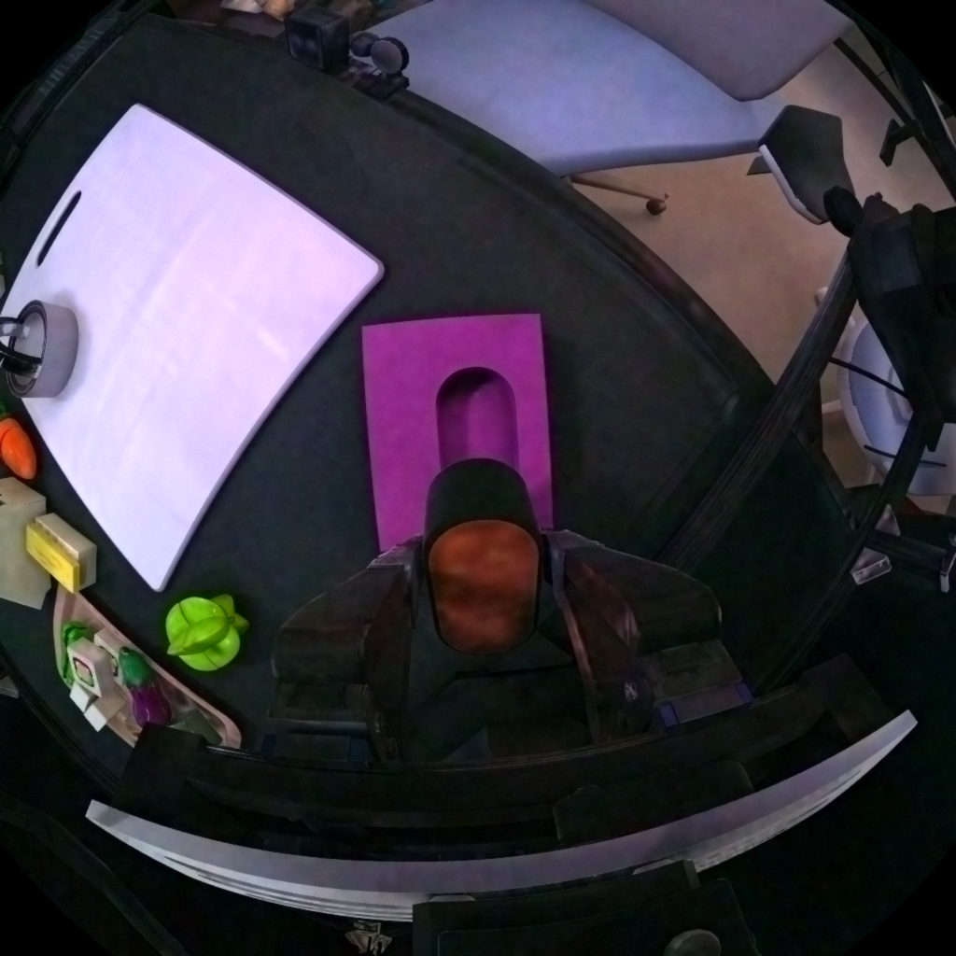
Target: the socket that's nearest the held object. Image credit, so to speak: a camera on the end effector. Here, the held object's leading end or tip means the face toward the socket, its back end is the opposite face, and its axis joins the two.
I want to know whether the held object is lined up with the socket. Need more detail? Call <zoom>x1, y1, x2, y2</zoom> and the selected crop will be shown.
<zoom>260, 240, 690, 670</zoom>
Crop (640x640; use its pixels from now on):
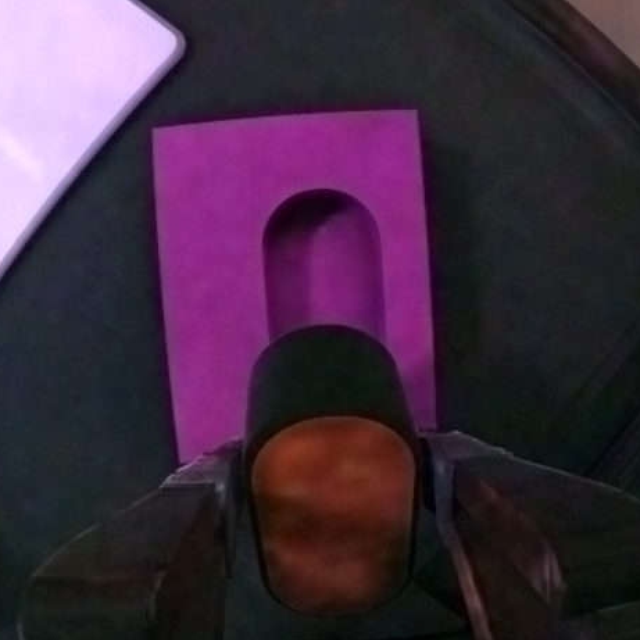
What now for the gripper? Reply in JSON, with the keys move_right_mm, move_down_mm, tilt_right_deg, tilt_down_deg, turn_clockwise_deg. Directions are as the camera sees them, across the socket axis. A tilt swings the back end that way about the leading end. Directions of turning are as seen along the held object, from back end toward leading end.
{"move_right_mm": 1.2, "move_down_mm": -34.8, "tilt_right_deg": -2, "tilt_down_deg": -24, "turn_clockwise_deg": 0}
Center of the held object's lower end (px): (326, 437)
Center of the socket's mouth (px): (325, 297)
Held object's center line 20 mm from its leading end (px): (332, 490)
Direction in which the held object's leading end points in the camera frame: [-0.06, -0.52, 0.85]
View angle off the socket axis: 3°
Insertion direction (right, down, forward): [-0.04, -0.13, 0.99]
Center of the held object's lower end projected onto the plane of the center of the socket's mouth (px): (321, 403)
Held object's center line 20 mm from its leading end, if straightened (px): (330, 460)
